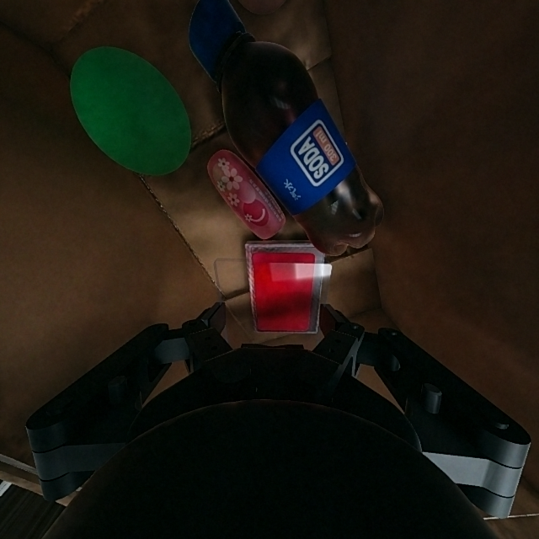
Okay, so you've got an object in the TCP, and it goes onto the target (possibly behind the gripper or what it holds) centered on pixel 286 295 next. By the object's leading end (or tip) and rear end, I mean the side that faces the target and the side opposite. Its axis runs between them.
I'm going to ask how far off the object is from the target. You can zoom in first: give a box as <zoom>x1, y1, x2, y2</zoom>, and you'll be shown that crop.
<zoom>160, 180, 390, 410</zoom>
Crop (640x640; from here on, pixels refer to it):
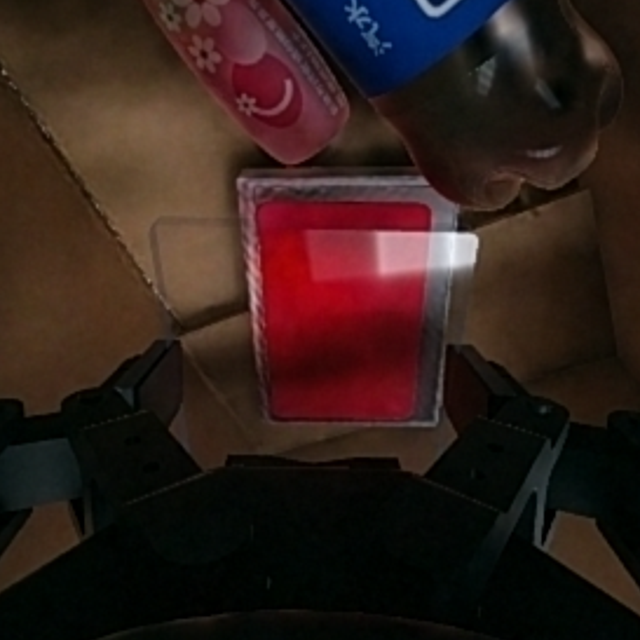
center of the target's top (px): (352, 322)
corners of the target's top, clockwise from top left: (246, 188), (465, 184), (432, 424), (268, 424)
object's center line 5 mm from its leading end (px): (315, 415)
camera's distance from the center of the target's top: 20.4 cm
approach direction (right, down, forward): [0.03, -0.47, 0.88]
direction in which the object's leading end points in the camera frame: [0.02, -0.46, 0.89]
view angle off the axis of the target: 37°
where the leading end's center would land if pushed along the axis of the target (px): (316, 308)
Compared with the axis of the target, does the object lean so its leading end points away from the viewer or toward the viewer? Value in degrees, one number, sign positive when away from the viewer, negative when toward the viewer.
0
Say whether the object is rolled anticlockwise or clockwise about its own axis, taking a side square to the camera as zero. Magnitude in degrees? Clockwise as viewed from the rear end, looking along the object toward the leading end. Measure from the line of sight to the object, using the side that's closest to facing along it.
clockwise, 1°
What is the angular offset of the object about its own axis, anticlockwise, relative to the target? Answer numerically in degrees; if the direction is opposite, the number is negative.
-2
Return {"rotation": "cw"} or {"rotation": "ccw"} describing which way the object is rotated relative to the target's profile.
{"rotation": "cw"}
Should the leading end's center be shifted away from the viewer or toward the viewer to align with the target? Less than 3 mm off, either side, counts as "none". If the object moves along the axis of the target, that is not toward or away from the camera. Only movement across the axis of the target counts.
away
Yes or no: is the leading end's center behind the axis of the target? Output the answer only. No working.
no
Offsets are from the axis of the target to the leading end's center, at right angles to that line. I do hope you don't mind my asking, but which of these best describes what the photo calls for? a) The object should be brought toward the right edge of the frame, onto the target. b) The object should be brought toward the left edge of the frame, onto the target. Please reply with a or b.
a
